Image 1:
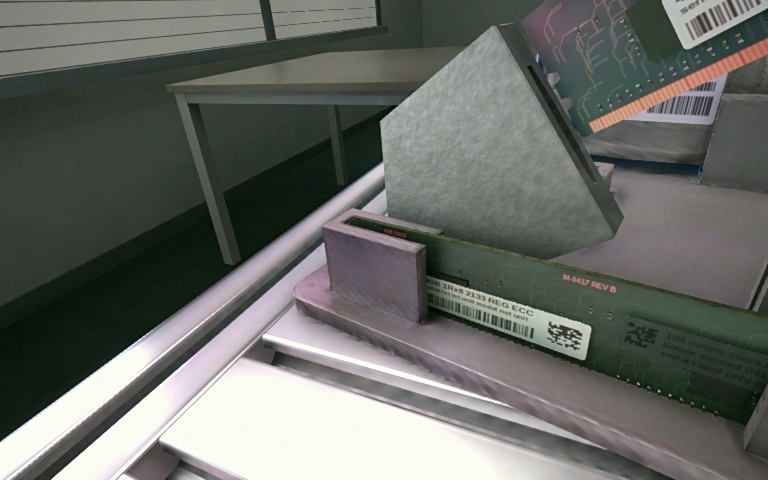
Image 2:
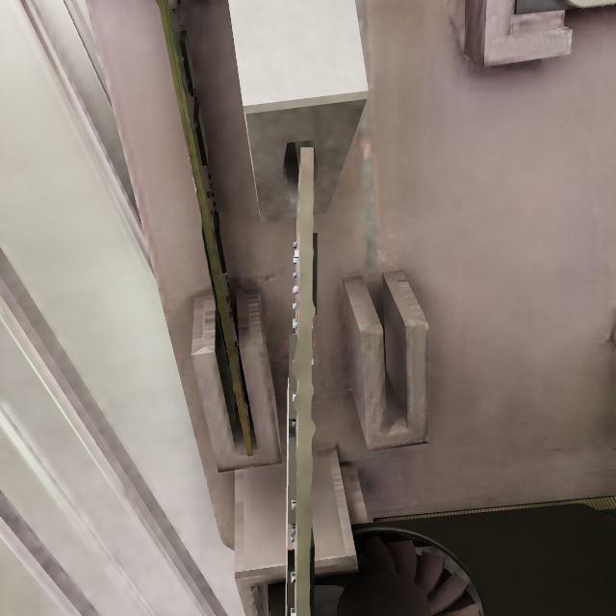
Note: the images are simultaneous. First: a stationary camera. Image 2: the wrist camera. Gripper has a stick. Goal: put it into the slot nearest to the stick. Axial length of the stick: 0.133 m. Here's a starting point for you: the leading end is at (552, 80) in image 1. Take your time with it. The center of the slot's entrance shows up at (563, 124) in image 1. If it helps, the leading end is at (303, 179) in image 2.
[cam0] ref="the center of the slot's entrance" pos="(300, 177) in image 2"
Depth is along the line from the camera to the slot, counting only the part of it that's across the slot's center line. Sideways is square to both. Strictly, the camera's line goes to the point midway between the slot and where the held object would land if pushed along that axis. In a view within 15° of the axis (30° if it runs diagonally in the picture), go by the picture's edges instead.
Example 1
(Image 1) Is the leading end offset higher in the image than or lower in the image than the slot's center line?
Higher
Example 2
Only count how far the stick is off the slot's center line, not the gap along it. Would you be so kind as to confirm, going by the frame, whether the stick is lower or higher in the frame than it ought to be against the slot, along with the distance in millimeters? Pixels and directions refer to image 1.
Higher, 10.3 mm
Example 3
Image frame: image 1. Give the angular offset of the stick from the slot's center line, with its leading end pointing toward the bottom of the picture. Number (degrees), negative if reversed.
-2
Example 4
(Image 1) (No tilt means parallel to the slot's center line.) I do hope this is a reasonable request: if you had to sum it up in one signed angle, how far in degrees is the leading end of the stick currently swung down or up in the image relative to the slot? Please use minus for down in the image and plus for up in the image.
+2°
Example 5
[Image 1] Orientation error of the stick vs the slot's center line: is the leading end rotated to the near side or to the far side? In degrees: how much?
8° to the far side
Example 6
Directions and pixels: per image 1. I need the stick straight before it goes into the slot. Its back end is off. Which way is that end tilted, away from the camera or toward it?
Toward the camera.
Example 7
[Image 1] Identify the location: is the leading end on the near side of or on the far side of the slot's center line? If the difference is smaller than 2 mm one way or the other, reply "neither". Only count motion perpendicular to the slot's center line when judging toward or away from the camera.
neither
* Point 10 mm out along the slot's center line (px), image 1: (604, 101)
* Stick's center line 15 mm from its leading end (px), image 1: (616, 41)
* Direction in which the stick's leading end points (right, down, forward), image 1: [-0.55, 0.23, 0.81]
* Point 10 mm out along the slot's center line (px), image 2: (310, 248)
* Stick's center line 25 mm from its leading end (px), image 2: (301, 385)
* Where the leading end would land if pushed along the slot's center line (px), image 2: (300, 156)
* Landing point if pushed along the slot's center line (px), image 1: (541, 87)
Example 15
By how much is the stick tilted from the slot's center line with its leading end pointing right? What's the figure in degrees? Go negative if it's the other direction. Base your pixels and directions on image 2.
9
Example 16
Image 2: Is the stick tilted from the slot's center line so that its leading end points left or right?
Right
